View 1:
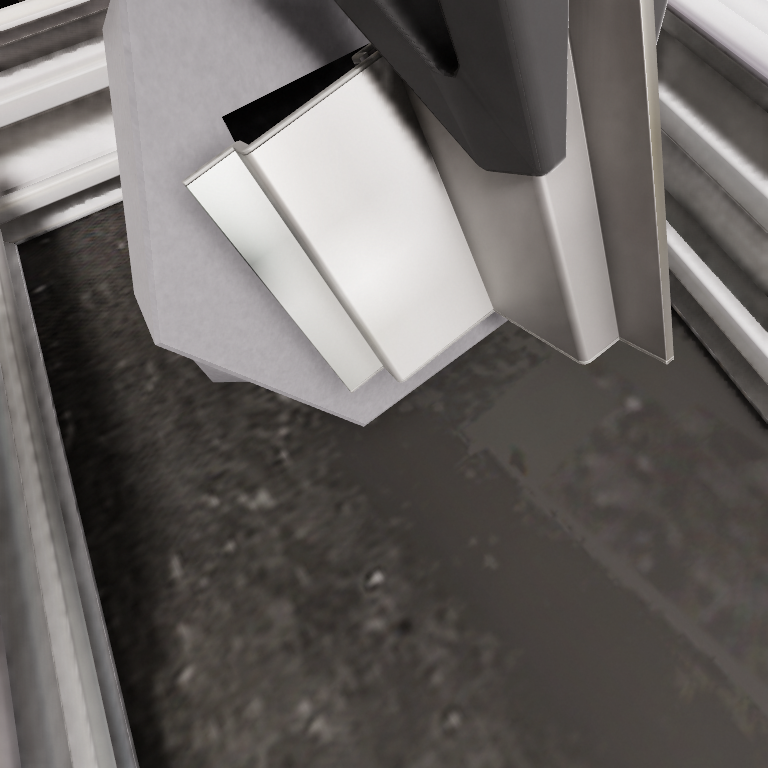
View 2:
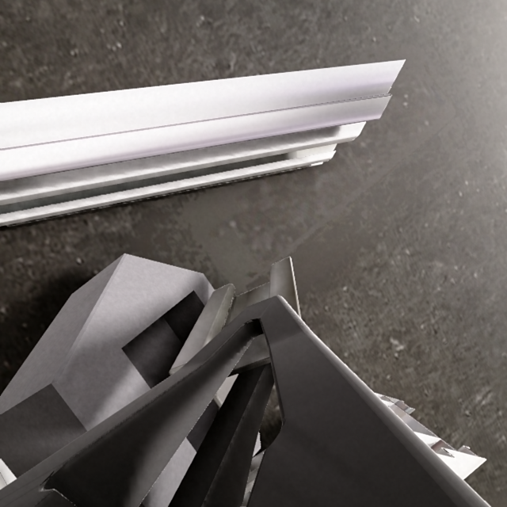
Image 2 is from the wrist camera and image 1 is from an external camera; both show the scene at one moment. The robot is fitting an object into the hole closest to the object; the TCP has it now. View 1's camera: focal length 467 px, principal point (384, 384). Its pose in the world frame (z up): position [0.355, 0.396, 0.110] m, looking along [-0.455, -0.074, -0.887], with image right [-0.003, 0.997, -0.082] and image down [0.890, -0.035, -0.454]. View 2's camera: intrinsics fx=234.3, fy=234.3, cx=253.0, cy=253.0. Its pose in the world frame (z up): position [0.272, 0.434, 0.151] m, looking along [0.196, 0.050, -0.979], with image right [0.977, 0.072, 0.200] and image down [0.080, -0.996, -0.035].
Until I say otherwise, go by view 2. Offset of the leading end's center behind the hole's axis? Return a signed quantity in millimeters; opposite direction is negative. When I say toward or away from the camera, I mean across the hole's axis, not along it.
4.4
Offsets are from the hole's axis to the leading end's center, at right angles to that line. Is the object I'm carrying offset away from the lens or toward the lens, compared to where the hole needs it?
It's offset away from the lens.
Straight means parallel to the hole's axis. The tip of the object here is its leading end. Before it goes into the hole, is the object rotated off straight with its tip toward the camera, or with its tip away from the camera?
It's rotated with its tip toward the camera.
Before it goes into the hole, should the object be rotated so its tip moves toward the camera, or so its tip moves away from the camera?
It should be rotated so its tip moves away from the camera.
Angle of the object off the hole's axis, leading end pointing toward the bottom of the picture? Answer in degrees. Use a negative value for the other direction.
-5.3
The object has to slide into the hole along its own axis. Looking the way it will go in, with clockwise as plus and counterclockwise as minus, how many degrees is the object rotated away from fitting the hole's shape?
-8.4°
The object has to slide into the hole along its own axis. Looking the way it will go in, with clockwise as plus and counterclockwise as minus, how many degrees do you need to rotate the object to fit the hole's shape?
+8.4°
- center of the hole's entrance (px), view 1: (385, 205)
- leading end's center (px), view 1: (373, 236)
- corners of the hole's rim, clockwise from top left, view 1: (221, 117), (432, 11), (490, 262), (348, 361)
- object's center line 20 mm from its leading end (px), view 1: (420, 264)
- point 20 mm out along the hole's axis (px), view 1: (438, 216)
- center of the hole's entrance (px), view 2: (195, 353)
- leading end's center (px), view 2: (221, 361)
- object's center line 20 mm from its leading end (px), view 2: (259, 347)
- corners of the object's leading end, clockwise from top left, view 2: (211, 291), (251, 355), (236, 463), (166, 371)
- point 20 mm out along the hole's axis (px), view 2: (228, 336)
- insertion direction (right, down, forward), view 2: [-0.81, 0.51, 0.28]
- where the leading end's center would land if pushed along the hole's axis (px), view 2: (207, 368)
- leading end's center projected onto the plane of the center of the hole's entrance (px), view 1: (353, 229)
